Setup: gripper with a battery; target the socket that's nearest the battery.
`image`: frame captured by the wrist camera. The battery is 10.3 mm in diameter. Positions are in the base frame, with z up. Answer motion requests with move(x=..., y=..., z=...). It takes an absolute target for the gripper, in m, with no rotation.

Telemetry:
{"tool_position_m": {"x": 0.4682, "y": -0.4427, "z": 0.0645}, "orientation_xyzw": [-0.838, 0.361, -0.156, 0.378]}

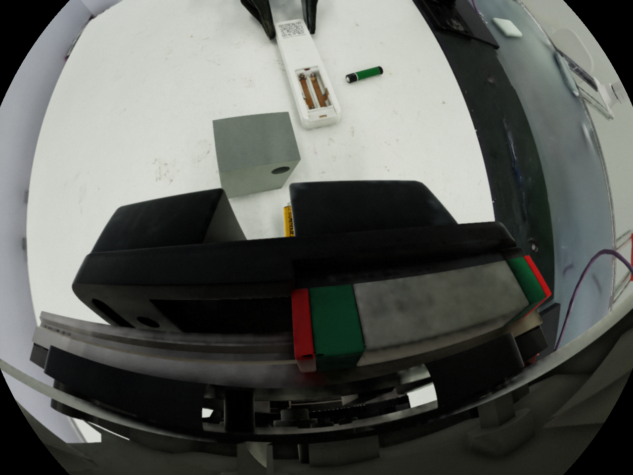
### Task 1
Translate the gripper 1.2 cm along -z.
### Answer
move(x=0.4682, y=-0.4427, z=0.0525)
